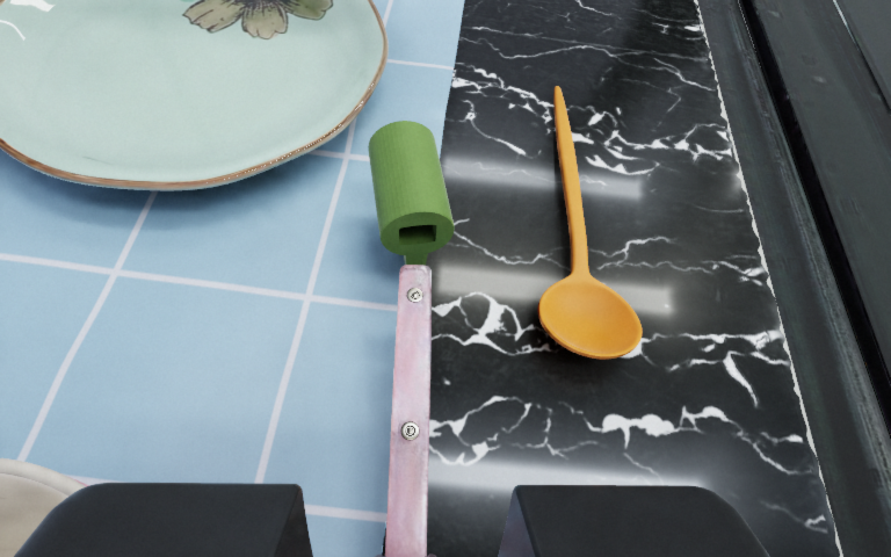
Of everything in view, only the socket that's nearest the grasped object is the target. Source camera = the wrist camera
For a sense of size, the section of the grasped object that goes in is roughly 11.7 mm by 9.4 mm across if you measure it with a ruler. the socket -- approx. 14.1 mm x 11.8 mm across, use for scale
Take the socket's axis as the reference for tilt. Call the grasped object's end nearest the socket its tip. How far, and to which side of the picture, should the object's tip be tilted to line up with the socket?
10.1° to the left
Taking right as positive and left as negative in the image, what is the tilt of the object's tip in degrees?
10.1°
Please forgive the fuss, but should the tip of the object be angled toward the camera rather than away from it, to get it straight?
No
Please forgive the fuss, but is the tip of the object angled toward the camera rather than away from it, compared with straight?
Yes
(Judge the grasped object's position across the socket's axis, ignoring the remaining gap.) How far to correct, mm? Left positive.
-2.8 mm
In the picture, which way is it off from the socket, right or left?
left
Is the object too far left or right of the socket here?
left
